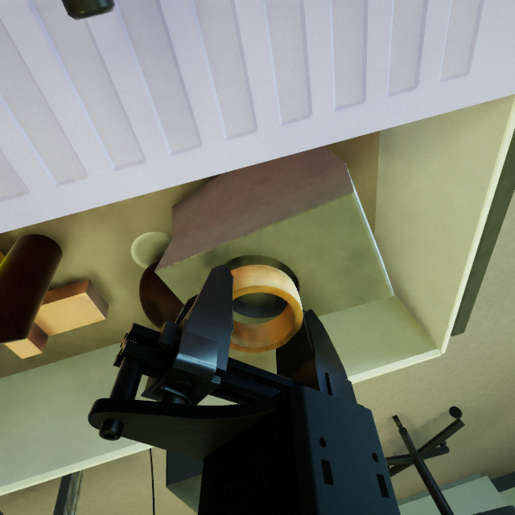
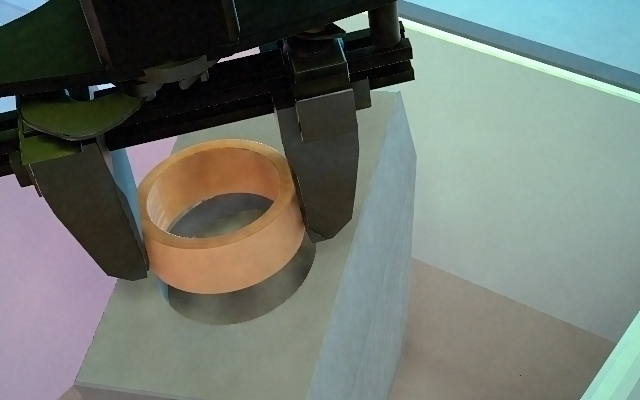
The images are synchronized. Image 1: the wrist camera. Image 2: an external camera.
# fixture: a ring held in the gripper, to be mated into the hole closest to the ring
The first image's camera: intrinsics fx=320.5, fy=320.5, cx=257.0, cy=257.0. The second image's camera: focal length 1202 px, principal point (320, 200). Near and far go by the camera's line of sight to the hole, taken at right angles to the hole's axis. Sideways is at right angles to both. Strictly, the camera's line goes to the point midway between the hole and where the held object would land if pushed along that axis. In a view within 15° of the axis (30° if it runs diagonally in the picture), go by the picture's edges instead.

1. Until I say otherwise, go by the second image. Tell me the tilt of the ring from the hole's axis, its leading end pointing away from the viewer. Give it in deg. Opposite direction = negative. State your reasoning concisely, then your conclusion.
If it were straight, the ring would be seen about 40° from end-on
It's seen about 49° from end-on
Its tail end leans 49 - 40 = 9° away from the viewer, so its leading end points toward the viewer
Final answer: -9
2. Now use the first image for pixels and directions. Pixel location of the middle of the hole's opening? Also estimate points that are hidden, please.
(256, 289)
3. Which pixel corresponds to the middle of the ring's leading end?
(254, 299)
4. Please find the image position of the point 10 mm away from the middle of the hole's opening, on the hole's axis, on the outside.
(254, 303)
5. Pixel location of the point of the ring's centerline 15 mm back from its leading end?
(257, 322)
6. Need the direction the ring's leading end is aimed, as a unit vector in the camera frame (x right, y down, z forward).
[-0.08, -0.55, 0.83]
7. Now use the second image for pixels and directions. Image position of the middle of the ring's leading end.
(225, 236)
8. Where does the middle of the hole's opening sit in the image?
(235, 254)
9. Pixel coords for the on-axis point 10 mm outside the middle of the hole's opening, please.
(224, 230)
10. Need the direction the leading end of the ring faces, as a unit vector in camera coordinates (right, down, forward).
[0.15, 0.74, 0.65]
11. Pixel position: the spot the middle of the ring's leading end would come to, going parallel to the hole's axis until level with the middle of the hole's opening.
(234, 253)
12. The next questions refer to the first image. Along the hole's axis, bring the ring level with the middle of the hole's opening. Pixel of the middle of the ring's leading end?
(256, 288)
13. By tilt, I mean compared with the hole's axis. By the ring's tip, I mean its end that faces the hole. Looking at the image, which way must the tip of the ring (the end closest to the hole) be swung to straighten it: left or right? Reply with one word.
right
